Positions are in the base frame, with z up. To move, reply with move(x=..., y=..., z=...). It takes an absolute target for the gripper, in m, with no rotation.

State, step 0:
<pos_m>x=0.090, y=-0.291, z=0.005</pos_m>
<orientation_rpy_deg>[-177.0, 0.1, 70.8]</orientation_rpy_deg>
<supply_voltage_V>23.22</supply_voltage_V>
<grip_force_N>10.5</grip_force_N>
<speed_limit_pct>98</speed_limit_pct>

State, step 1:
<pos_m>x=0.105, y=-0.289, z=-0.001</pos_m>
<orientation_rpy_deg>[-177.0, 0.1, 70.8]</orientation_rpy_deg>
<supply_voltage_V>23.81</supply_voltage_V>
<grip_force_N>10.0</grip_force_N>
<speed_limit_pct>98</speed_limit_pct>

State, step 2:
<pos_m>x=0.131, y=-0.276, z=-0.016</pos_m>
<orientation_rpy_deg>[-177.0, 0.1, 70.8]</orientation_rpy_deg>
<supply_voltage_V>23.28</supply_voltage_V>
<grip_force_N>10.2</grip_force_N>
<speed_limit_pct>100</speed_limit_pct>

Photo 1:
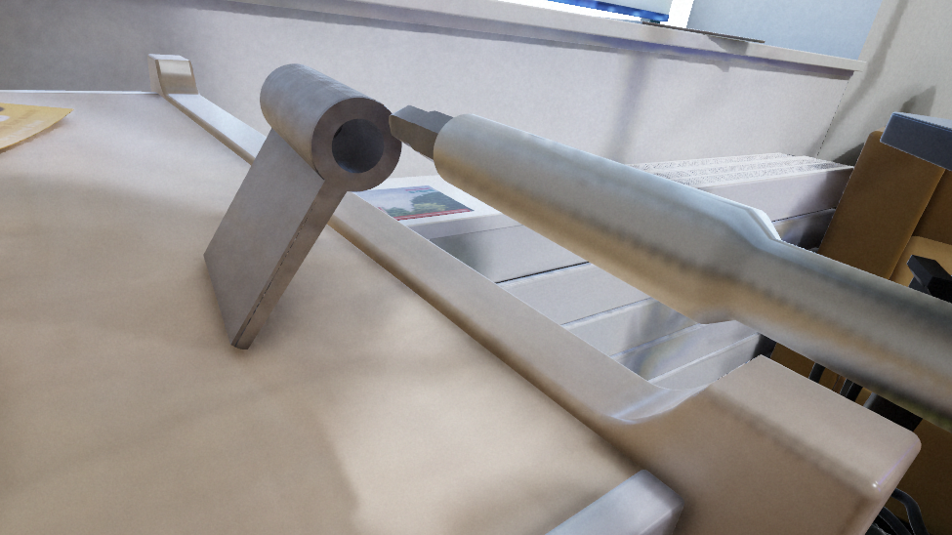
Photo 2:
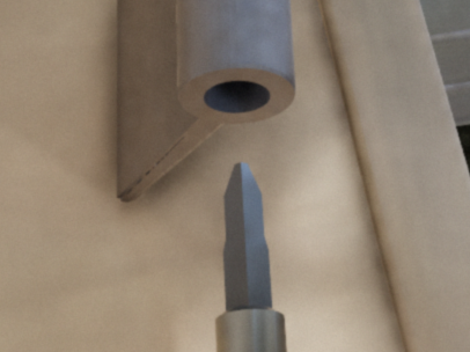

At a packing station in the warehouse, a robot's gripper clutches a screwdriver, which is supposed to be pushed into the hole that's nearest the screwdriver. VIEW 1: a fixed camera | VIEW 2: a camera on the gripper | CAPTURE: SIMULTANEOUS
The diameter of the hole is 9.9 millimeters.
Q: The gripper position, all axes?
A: x=0.131, y=-0.276, z=-0.016

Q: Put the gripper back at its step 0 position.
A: move(x=0.090, y=-0.291, z=0.005)

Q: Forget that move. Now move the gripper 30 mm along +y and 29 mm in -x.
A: move(x=0.102, y=-0.246, z=-0.016)
